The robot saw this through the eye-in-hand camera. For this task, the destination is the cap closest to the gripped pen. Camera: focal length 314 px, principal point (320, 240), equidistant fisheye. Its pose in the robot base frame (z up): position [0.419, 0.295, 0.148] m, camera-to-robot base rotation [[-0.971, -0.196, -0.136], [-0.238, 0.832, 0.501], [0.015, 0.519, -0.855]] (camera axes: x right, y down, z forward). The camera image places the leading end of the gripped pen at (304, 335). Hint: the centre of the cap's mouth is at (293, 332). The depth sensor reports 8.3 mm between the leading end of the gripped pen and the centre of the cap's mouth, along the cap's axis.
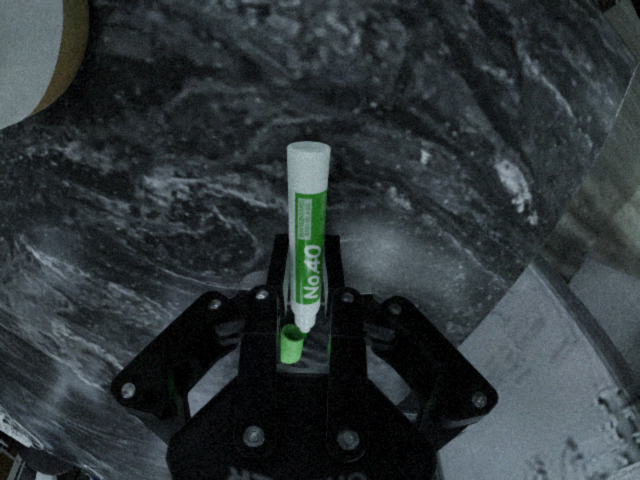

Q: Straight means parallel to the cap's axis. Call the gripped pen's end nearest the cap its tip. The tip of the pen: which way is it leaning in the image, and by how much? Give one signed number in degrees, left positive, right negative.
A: -11°
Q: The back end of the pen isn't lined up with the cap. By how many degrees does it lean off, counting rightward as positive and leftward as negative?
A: -11°
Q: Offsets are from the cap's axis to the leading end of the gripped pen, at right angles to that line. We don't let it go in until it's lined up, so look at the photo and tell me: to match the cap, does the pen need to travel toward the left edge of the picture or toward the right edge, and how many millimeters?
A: Toward the left edge, 7 mm
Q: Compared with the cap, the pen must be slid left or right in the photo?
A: Left
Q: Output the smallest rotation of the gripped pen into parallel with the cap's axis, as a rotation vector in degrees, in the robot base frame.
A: [1, 0, -11]
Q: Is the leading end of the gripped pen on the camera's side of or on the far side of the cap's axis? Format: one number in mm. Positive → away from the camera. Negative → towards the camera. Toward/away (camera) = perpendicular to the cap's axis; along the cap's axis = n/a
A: -7
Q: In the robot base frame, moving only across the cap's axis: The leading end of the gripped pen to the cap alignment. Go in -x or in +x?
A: +x
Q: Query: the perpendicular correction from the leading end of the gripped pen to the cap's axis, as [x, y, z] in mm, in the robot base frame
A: [6.1, 0.0, -8.3]
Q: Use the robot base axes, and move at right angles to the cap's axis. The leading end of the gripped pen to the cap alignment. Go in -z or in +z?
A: -z
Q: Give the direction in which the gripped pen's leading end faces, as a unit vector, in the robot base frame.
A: [-0.20, 0.98, -0.02]
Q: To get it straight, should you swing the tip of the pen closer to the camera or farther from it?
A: closer
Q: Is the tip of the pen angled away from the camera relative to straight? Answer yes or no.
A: yes
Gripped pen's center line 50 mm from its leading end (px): (305, 272)
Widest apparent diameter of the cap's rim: 20 px
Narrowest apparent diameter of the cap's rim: 14 px
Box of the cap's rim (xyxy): [283, 325, 302, 340]
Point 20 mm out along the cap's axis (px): (299, 311)
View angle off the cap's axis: 42°
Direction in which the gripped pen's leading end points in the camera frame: [-0.04, 0.85, 0.53]
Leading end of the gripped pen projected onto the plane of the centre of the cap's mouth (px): (302, 343)
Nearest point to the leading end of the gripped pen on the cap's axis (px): (295, 324)
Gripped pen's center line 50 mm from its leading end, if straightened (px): (324, 273)
